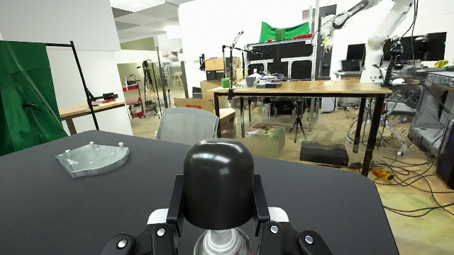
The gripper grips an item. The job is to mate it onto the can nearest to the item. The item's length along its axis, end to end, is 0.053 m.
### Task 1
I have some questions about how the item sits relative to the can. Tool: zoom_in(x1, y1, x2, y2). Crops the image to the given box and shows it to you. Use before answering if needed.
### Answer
zoom_in(140, 85, 310, 255)
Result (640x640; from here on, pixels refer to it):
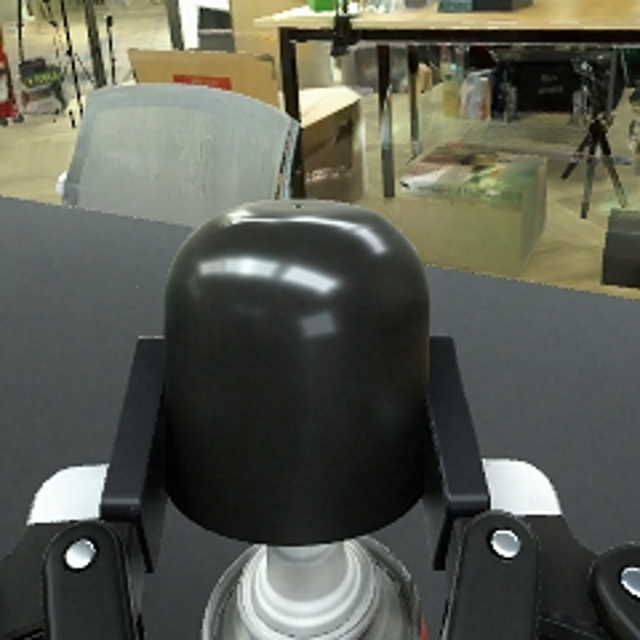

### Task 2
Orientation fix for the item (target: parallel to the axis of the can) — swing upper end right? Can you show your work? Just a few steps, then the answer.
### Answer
Leading end at (297, 465)
50 mm back along its center line: (297, 221)
If it were straight, that would be at (274, 240)
The difference has a component of 26.7 px right
At about 5.32 px/mm, that's 26.7 / 5.32 = 5.0 mm
Its upper end leans asin(5.0 / 50) = 6° that way, so its leading end points left
=> no

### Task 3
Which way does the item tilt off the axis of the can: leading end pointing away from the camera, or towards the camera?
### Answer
towards

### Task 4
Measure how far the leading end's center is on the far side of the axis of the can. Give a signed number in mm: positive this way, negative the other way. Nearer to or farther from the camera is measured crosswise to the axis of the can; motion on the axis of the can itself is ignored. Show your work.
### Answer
Leading end at (297, 465), can at (303, 533)
Gap along the axis ≈ 22.4 mm
Pushed straight on, it lands at (306, 550)
Its miss has a component of 17.8 px towards the camera
Scale that way ≈ 3.8 px/mm
Offset = 17.8 / 3.8 = 4.7 mm
=> -4.7
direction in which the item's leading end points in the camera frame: [-0.01, 1.00, 0.09]
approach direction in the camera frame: [0.07, 0.95, 0.31]
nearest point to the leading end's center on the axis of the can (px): (294, 449)
